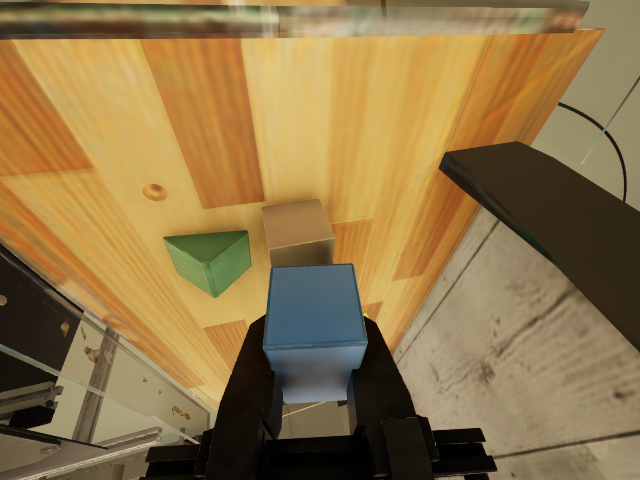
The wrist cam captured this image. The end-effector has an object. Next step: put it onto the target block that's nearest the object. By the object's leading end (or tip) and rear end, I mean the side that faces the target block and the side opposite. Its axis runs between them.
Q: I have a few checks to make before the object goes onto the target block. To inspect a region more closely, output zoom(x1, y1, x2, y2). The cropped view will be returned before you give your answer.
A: zoom(160, 190, 390, 420)
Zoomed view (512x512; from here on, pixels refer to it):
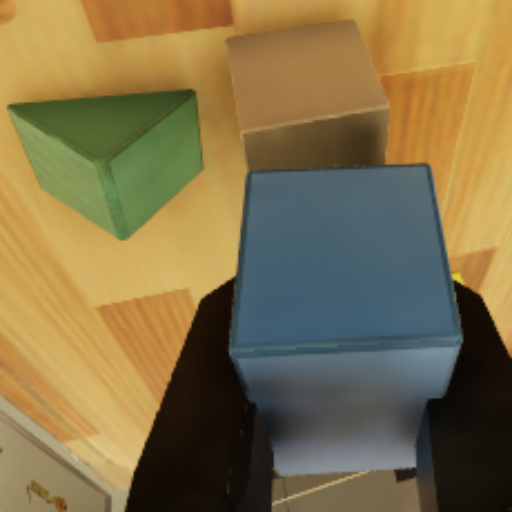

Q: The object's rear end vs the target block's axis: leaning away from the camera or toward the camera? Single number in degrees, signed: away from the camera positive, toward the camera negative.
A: -2

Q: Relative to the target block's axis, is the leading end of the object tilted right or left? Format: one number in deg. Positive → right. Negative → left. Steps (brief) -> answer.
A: Leading end at [342, 262]
20 mm back along its center line: [346, 369]
If it were straight, that would be at [369, 366]
The difference has a component of 23.0 px left
At about 5.99 px/mm, that's 23.0 / 5.99 = 3.8 mm
Its rear end leans asin(3.8 / 20) = 11° that way, so its leading end points right
=> 11

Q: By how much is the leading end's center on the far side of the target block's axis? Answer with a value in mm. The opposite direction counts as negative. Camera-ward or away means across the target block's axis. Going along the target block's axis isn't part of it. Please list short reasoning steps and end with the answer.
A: Leading end at [342, 262], target block at [320, 167]
Gap along the axis ≈ 20.1 mm
Pushed straight on, it lands at [320, 180]
Its miss has a component of 12.1 px away from the camera
Scale that way ≈ 2.83 px/mm
Offset = 12.1 / 2.83 = 4.3 mm
=> 4.3
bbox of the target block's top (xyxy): [238, 105, 393, 222]
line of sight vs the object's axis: 61°
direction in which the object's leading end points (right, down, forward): [-0.05, -0.72, 0.69]
